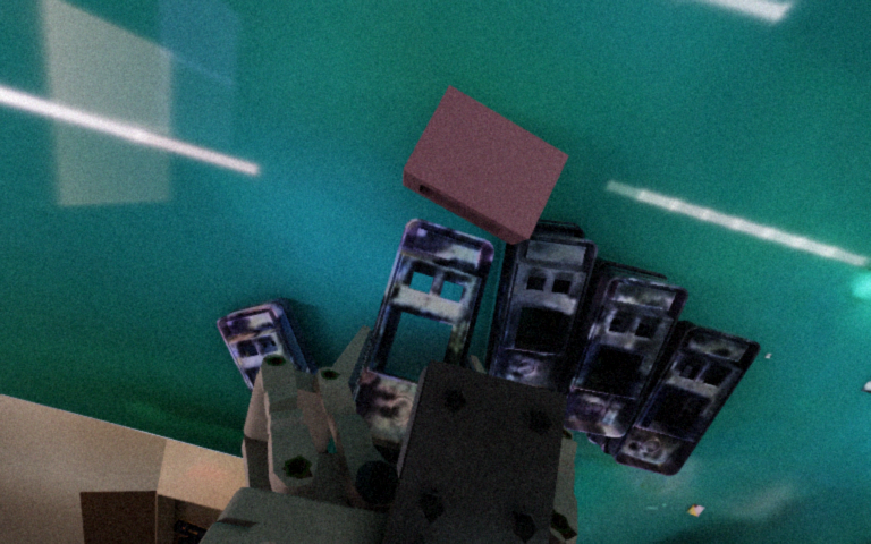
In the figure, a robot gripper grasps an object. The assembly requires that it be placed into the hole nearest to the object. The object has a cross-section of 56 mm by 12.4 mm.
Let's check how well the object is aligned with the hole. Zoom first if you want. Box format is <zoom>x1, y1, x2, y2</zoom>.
<zoom>280, 100, 670, 490</zoom>
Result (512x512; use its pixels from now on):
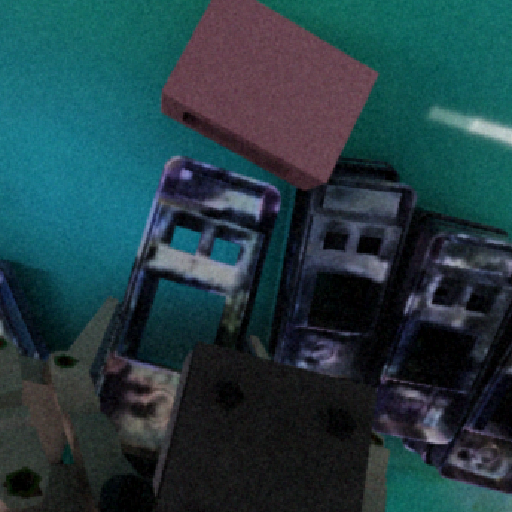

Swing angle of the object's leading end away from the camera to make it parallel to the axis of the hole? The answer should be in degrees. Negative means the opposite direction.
-1

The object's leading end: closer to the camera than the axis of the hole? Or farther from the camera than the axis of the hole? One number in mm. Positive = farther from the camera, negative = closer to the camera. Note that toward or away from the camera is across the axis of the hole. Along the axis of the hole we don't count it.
9.0

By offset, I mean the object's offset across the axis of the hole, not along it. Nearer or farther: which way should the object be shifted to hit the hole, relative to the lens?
Nearer

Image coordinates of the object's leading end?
[225, 172]

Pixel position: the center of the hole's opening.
[238, 146]

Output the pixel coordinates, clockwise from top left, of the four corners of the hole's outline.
[184, 110], [298, 173], [287, 178], [181, 120]

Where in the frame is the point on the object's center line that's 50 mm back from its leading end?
[195, 275]

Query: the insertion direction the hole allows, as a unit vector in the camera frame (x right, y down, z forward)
[0.45, -0.88, 0.11]

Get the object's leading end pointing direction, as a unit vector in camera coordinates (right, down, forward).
[0.27, -0.95, 0.12]

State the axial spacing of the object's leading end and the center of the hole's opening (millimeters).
11.4 mm

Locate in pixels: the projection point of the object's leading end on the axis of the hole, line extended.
[227, 168]

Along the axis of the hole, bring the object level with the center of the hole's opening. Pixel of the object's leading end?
[235, 152]

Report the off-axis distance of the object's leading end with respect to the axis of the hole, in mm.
9.0 mm

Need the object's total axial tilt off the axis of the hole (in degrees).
11°
